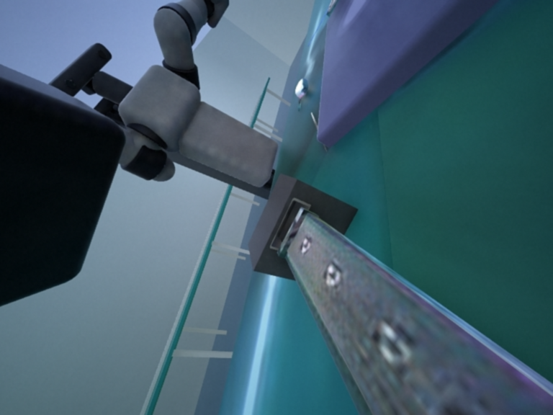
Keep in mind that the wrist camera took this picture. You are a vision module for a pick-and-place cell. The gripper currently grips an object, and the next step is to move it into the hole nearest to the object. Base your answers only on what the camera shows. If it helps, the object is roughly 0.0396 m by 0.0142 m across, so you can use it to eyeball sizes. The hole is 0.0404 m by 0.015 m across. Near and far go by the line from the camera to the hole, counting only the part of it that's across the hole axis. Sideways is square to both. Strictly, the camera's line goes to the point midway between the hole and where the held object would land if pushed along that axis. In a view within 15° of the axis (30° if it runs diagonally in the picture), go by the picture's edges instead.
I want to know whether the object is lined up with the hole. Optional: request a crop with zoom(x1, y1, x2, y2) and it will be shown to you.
zoom(170, 85, 500, 415)
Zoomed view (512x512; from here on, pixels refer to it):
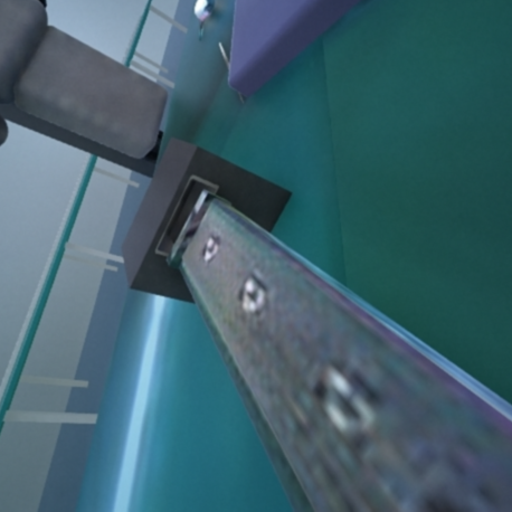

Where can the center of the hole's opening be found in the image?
(186, 219)

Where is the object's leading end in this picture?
(195, 230)

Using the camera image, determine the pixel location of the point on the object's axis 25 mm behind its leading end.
(215, 255)

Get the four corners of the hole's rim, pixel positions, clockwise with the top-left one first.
(191, 178), (216, 189), (181, 257), (156, 249)

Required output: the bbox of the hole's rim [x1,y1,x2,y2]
[156, 178, 216, 257]

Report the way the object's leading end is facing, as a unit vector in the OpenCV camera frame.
[-0.21, -0.26, 0.94]

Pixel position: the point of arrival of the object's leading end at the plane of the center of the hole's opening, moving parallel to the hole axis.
(191, 225)

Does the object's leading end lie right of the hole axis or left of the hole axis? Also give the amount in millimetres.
0 mm

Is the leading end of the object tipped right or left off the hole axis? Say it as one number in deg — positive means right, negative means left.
1

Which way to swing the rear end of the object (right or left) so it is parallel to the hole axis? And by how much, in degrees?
1° right

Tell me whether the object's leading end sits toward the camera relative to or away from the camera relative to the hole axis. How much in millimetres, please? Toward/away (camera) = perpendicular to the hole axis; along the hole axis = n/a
4 mm away

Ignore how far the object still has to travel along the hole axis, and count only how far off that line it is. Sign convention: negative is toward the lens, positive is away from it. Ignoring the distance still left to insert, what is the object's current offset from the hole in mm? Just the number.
4

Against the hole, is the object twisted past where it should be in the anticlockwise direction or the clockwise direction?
clockwise

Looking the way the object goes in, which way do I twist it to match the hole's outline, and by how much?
Counterclockwise, 2°

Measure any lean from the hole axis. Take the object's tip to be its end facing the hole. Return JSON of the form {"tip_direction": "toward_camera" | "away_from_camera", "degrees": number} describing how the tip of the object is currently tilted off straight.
{"tip_direction": "away_from_camera", "degrees": 3}

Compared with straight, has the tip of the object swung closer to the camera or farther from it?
farther
